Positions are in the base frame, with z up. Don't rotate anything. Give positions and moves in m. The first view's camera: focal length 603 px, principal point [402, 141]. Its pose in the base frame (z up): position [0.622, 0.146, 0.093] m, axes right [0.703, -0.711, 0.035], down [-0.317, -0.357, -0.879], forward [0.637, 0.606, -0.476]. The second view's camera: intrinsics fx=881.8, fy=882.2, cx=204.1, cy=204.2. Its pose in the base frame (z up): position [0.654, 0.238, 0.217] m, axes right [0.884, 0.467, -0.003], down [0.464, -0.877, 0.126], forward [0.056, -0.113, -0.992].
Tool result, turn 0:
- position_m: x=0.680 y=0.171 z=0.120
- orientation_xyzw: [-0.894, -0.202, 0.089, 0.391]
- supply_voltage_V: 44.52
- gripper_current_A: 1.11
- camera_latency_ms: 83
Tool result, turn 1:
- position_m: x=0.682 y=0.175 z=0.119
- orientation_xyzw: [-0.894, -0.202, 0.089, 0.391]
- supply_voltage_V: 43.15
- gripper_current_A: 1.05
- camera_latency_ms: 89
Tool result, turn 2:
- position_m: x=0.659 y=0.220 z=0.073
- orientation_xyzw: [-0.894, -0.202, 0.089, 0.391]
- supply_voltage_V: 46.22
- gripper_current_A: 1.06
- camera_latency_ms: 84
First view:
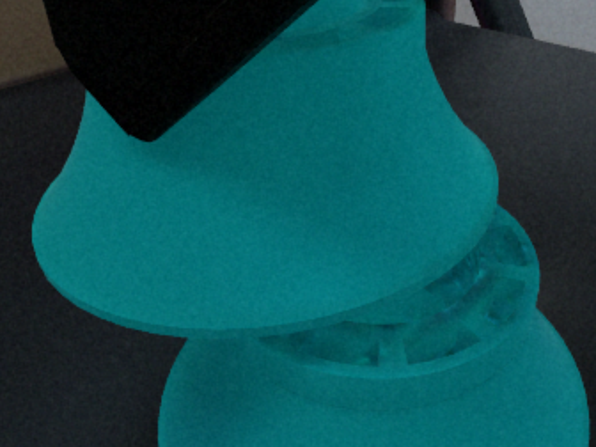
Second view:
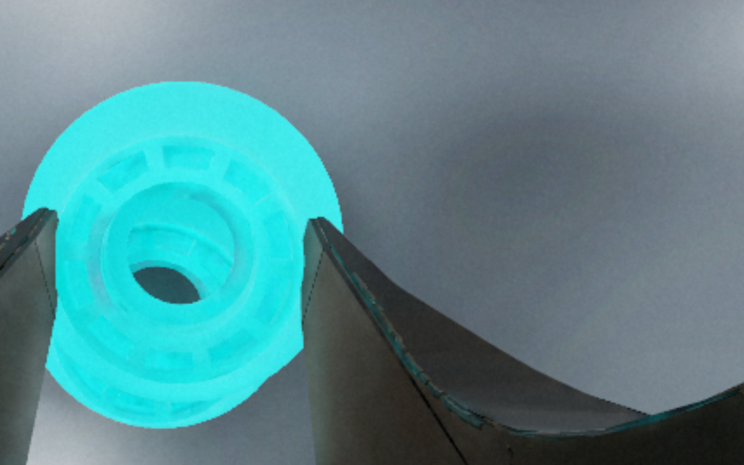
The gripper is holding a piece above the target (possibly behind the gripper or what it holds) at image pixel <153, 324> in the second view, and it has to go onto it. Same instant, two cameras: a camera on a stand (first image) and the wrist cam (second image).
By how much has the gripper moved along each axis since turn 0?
x=-0.021 y=0.049 z=-0.047
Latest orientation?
[-0.894, -0.202, 0.089, 0.391]
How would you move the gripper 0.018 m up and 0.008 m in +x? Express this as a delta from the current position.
x=0.008 y=0.000 z=0.018
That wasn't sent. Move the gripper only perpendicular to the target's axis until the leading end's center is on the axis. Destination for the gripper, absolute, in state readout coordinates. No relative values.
x=0.662 y=0.202 z=0.073
